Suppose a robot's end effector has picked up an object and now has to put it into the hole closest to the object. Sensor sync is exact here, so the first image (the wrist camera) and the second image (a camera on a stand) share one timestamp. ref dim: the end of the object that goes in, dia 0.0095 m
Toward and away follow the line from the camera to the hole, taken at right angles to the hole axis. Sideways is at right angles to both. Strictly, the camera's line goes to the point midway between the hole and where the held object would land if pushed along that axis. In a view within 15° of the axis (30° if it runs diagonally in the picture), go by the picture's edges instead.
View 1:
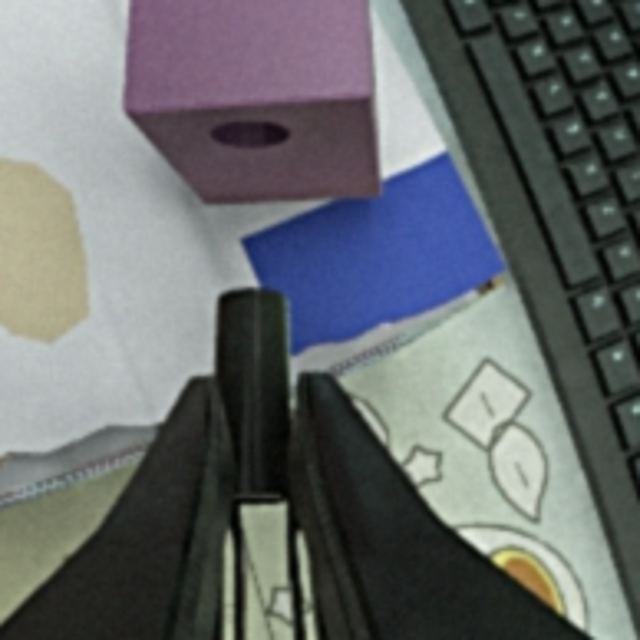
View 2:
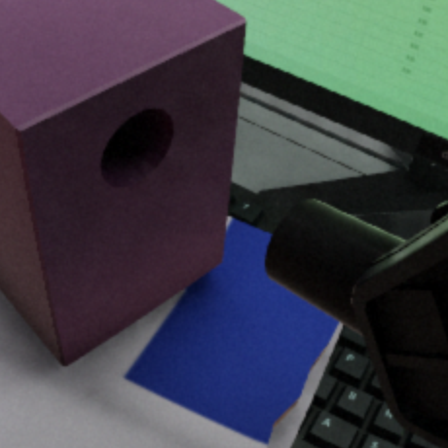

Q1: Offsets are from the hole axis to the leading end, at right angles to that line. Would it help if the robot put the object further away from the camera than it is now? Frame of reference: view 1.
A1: Yes
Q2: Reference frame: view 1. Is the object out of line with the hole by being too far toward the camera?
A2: Yes
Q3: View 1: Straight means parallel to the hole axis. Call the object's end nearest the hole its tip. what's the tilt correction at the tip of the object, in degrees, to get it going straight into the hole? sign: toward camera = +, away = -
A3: +12°
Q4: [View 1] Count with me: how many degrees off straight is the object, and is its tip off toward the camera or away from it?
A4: 12 degrees, away from the camera.
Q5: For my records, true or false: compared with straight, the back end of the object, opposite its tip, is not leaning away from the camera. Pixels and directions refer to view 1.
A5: True
